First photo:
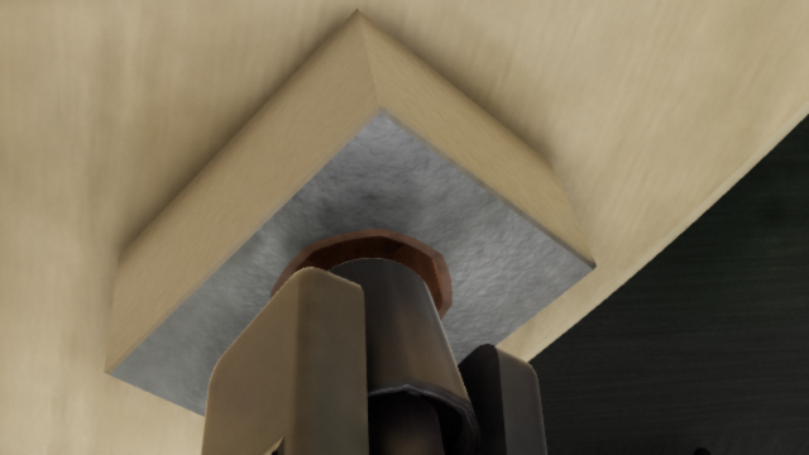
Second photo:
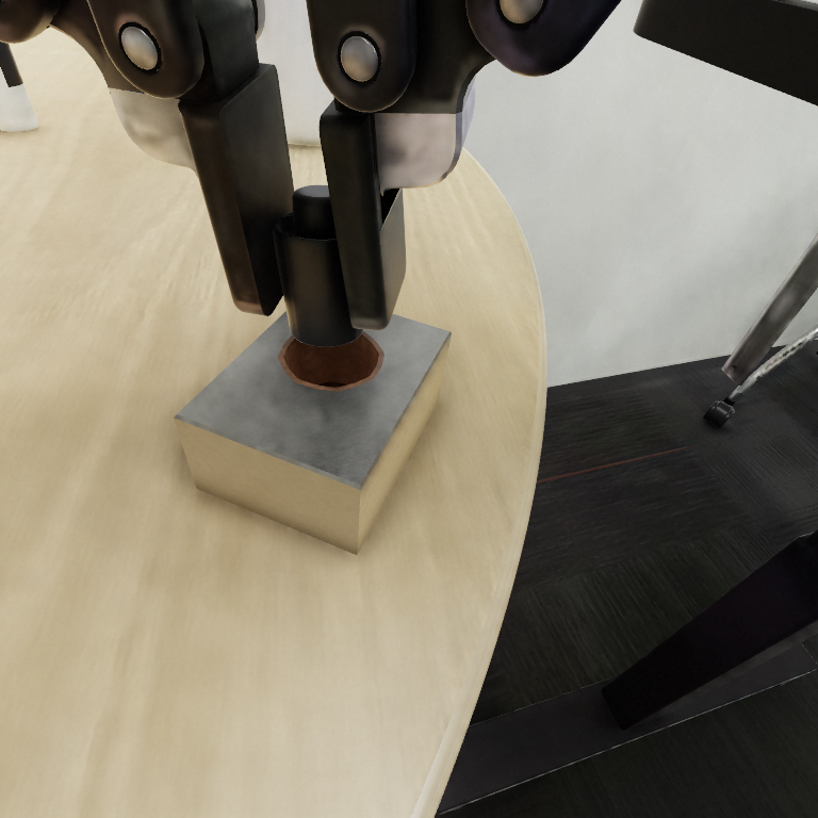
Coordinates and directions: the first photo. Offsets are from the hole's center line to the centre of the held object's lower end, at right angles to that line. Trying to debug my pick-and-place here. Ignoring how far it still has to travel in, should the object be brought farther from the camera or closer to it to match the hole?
Farther
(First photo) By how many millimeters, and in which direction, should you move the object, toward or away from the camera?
3 mm away from the camera
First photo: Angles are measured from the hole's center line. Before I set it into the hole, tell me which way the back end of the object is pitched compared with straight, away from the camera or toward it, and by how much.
Toward the camera by 7°
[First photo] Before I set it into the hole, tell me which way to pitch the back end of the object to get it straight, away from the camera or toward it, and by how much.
Away from the camera by 7°
